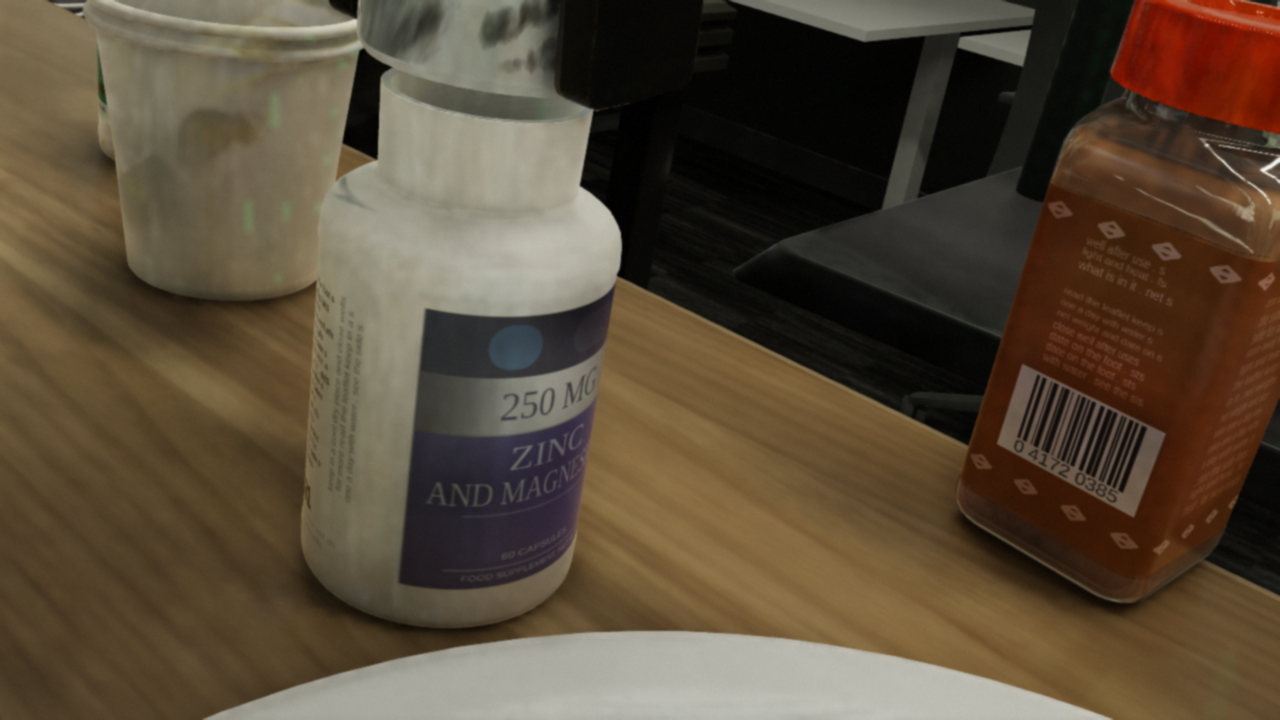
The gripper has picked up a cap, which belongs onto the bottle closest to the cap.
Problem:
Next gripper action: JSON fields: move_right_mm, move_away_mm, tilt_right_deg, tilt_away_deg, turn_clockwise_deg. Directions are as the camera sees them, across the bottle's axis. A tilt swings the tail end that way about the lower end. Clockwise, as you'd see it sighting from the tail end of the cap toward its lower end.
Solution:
{"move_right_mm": -0.1, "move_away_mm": -0.3, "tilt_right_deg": 0, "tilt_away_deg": 0, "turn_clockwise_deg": 0}
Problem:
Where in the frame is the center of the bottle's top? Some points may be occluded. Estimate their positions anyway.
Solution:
(488, 90)
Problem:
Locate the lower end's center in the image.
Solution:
(492, 61)
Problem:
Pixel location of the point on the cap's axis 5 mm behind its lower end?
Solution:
(496, 27)
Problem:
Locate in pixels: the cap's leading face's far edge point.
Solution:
(495, 34)
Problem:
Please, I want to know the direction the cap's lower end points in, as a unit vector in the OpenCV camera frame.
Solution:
[-0.17, 0.89, 0.42]
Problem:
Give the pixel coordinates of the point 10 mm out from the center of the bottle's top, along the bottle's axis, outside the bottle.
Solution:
(496, 22)
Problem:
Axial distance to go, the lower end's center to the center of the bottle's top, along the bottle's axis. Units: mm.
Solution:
4 mm
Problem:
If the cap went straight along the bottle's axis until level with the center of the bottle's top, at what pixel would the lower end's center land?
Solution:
(489, 89)
